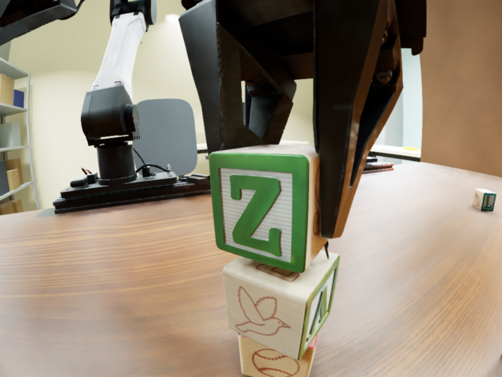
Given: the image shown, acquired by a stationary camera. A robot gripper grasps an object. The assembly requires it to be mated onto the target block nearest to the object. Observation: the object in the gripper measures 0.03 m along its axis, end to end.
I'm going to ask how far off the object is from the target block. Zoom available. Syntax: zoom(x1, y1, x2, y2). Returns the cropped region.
zoom(100, 80, 380, 360)
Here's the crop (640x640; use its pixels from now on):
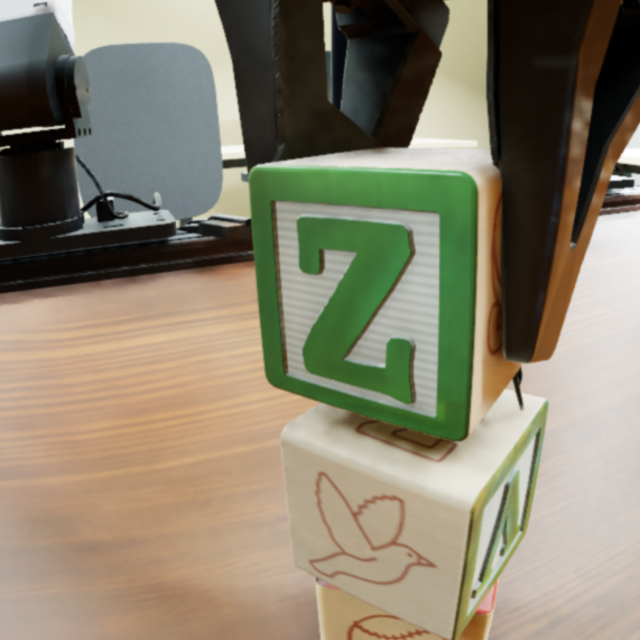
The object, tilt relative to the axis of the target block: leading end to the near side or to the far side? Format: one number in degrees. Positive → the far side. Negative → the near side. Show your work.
If it were straight, the object would be seen about 64° from end-on
It's seen about 63° from end-on
Its top leans 64 - 63 = 1° to the near side, so its leading end points to the far side
Answer: 1
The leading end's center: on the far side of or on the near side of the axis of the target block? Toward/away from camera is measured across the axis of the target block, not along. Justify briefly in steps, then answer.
Leading end at (411, 368), target block at (422, 414)
Gap along the axis ≈ 6.6 mm
Pushed straight on, it lands at (410, 408)
Its miss has a component of 5.8 px to the far side
Scale that way ≈ 3.36 px/mm
Offset = 5.8 / 3.36 = 1.7 mm
Answer: far side
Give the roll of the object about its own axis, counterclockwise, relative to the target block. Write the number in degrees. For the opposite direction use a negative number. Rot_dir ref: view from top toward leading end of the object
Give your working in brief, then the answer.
Across its leading end, its midline runs from (327, 348) to (509, 390)
Matched to the target block, that would run from (329, 347) to (508, 392)
So it's rolled about 2° counterclockwise
Answer: 2
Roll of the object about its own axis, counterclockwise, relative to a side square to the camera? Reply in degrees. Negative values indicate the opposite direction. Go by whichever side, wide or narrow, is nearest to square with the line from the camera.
-28
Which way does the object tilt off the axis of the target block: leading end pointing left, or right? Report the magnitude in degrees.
right, 1°
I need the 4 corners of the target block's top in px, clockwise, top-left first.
(276, 426), (387, 356), (551, 395), (476, 502)
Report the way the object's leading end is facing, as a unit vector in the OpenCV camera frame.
[0.04, 0.97, 0.24]
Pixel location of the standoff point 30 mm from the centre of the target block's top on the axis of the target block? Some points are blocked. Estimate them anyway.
(426, 211)
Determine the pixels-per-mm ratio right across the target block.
6.8
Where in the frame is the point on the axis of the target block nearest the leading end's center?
(424, 374)
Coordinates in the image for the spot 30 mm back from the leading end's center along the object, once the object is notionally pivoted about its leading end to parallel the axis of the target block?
(412, 159)
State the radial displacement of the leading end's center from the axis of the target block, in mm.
2.5 mm
